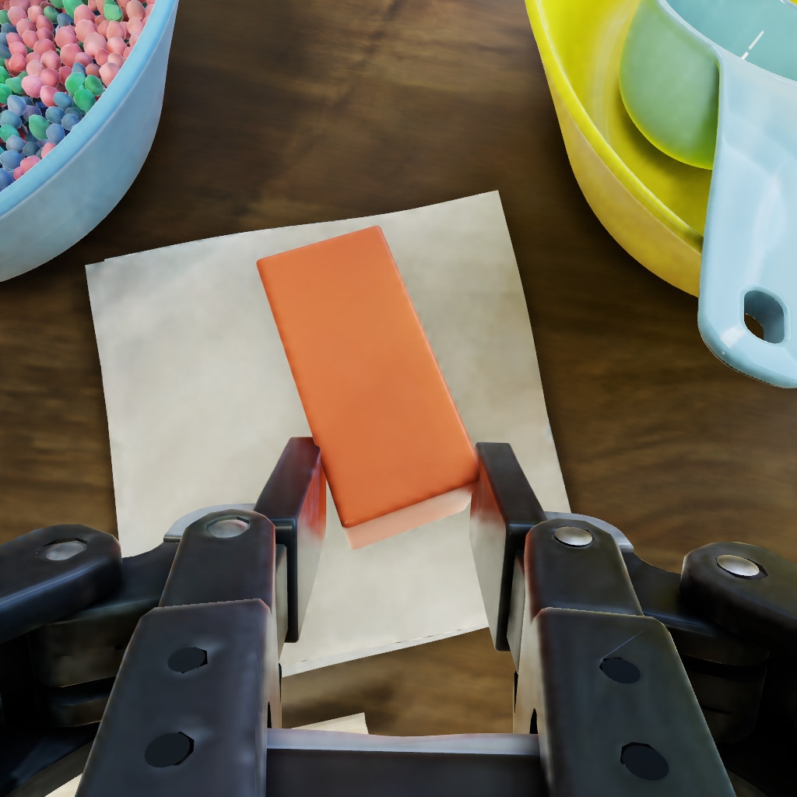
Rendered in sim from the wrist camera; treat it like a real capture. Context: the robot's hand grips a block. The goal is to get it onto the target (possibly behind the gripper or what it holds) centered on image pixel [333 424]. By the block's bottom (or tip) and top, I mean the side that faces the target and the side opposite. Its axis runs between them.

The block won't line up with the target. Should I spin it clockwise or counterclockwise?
Spin it 9° clockwise.
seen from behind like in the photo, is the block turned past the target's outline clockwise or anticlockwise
anticlockwise
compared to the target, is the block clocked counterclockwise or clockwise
counterclockwise
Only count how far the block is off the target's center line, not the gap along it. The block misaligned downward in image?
Yes
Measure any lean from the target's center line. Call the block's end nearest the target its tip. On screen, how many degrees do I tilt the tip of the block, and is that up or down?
10°, up
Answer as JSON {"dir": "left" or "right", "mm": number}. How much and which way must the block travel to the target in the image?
{"dir": "left", "mm": 10.1}
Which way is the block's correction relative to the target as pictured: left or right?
Left
